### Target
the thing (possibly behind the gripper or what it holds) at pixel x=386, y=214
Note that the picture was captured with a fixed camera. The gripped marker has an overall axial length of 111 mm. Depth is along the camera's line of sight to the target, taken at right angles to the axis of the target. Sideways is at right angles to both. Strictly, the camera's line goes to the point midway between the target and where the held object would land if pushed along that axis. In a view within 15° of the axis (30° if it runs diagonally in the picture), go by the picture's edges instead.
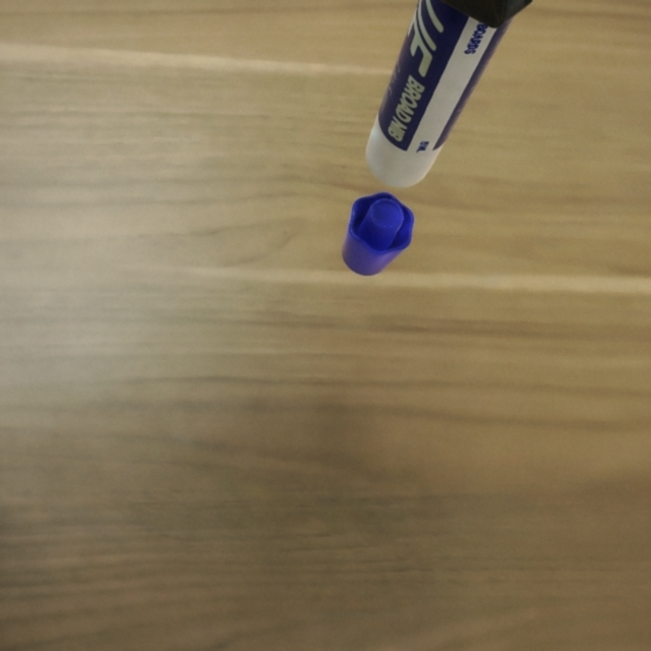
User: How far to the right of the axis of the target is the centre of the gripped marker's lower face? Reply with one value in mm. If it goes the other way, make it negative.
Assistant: -4.3
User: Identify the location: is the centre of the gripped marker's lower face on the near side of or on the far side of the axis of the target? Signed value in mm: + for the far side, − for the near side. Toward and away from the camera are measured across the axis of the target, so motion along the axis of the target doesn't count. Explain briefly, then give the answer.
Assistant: Bottom at x=397, y=158, target at x=386, y=214
Gap along the axis ≈ 18.6 mm
Pushed straight on, it lands at x=381, y=191
Its miss has a component of 18.0 px to the far side
Scale that way ≈ 3.17 px/mm
Offset = 18.0 / 3.17 = 5.7 mm
Answer: 5.7
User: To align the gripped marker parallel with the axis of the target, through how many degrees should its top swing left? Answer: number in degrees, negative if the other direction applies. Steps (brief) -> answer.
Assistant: Bottom at x=397, y=158
50 mm back along its center line: x=456, y=27
If it were straight, that would be at x=461, y=29
The difference has a component of 5.1 px left
At about 5.17 px/mm, that's 5.1 / 5.17 = 1.0 mm
Its top leans asin(1.0 / 50) = 1° that way, so its bottom points right
Answer: -1
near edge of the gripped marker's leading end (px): x=384, y=183
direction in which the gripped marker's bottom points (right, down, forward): [-0.14, 0.29, 0.95]
